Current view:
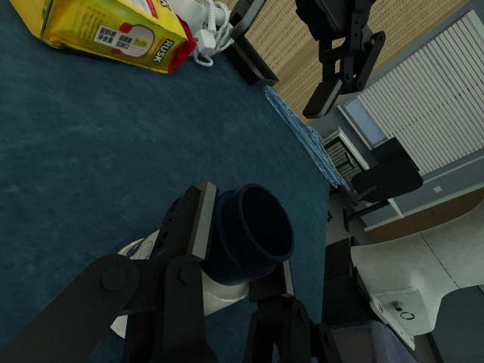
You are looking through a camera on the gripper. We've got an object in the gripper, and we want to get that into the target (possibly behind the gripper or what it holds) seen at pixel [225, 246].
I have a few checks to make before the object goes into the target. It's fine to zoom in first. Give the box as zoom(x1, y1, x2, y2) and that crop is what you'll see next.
zoom(100, 143, 320, 363)
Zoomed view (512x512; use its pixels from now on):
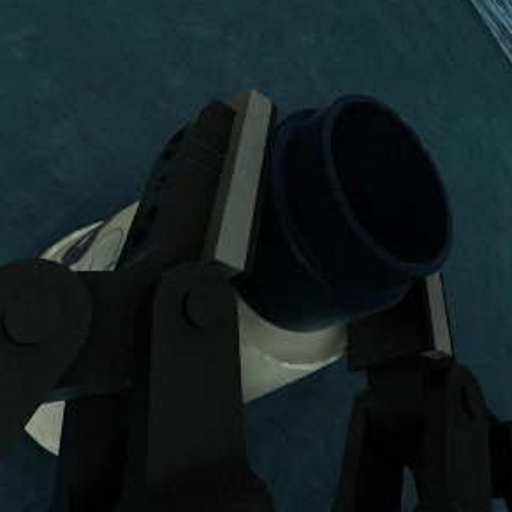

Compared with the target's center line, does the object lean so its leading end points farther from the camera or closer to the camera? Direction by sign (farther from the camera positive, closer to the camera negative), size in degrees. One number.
+0.3

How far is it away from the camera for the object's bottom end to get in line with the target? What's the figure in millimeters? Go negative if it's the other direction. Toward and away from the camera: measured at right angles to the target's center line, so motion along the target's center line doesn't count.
+5

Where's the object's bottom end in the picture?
[288, 231]

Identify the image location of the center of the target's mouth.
[293, 240]

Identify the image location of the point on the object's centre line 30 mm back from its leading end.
[389, 178]

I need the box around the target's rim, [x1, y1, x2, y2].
[197, 142, 368, 364]

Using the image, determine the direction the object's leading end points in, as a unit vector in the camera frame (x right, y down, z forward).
[-0.68, 0.49, 0.54]

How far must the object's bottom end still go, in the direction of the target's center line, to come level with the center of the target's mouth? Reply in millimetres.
5 mm

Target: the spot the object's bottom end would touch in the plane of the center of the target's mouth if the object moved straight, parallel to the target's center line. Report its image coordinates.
[273, 239]
